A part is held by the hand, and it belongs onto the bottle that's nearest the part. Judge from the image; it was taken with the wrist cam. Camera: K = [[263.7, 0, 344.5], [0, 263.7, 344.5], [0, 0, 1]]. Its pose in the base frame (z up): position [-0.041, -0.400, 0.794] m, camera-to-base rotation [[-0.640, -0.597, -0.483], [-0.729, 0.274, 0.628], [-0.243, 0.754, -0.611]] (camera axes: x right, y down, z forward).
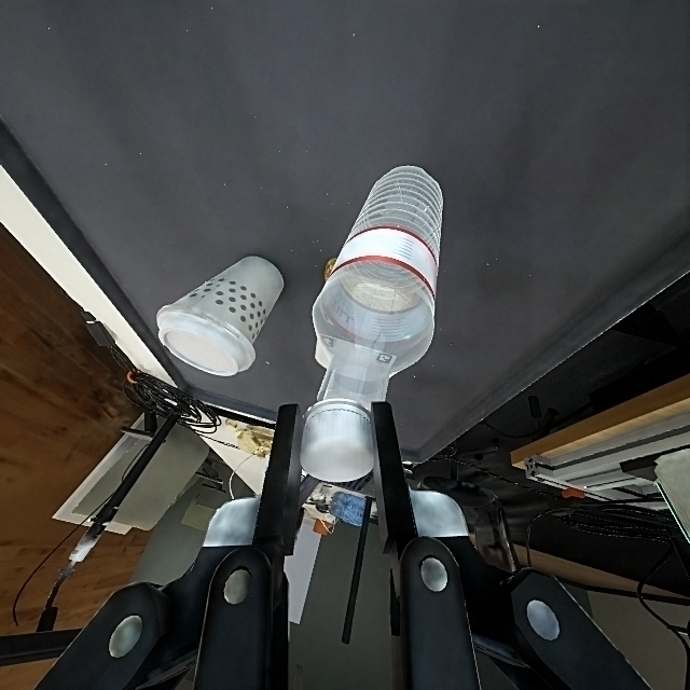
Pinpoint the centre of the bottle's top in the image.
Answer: (349, 409)
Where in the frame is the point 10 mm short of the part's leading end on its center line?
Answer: (338, 446)
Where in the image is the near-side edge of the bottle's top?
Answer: (353, 396)
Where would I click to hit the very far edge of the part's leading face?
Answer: (335, 444)
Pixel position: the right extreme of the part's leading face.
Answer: (373, 426)
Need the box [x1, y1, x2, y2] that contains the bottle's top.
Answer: [322, 394, 377, 422]
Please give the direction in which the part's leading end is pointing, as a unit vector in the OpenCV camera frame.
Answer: [-0.01, -0.57, 0.82]
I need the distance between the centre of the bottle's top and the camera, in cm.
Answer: 10.7 cm
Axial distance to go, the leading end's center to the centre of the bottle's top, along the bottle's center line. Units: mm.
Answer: 6.5 mm
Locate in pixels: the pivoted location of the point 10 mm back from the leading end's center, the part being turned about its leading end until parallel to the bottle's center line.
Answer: (331, 449)
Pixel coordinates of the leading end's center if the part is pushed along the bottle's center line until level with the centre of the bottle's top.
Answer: (342, 407)
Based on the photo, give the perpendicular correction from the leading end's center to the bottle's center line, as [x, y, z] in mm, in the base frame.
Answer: [-1.9, -2.0, 0.0]
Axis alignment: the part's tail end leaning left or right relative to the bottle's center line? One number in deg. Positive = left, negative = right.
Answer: -12
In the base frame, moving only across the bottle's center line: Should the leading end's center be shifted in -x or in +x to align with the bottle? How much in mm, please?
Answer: 1.9 mm -x
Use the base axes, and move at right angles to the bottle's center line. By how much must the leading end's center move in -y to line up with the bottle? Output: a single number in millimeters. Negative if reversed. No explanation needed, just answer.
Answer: +2.0
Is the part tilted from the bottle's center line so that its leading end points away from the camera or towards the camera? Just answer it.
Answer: Away
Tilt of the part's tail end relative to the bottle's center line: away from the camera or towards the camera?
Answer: Towards
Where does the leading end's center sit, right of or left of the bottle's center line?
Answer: Left
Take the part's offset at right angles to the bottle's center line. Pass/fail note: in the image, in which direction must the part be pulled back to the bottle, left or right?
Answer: Right
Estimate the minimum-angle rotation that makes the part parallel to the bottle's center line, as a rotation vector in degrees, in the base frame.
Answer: [-22, -3, 0]
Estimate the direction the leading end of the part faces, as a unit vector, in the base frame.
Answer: [-0.06, 0.37, -0.93]
